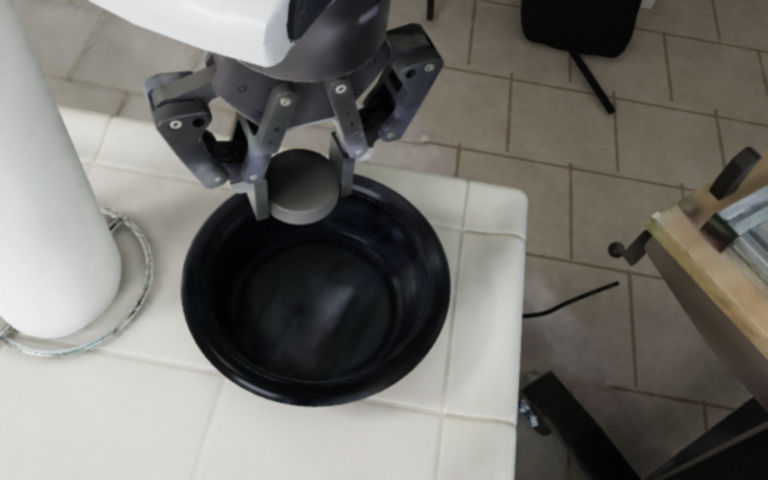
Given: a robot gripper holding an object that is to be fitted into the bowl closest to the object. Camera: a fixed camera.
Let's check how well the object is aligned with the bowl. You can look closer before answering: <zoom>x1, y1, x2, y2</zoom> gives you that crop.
<zoom>120, 50, 550, 480</zoom>
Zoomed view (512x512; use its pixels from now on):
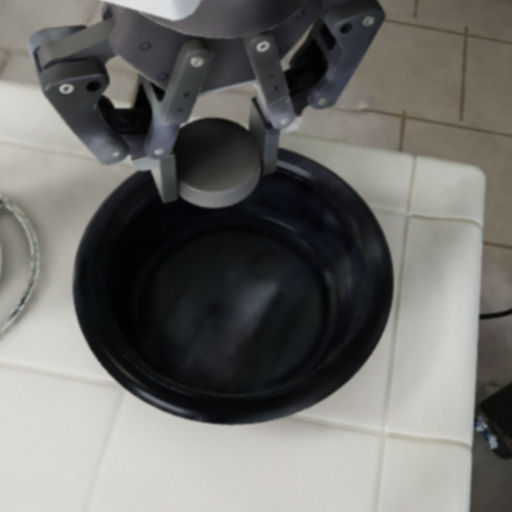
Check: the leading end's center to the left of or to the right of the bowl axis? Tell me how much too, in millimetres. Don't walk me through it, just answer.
11.1 mm left
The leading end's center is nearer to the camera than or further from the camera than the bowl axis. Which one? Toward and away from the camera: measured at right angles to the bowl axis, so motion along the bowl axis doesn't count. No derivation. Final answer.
further
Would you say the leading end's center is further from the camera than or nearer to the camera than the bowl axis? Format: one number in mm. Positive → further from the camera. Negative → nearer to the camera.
10.6
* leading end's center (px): (213, 169)
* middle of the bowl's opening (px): (235, 263)
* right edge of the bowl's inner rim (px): (369, 262)
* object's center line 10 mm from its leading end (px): (213, 157)
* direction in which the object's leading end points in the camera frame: [-0.10, 0.52, 0.85]
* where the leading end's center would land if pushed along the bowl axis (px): (215, 247)
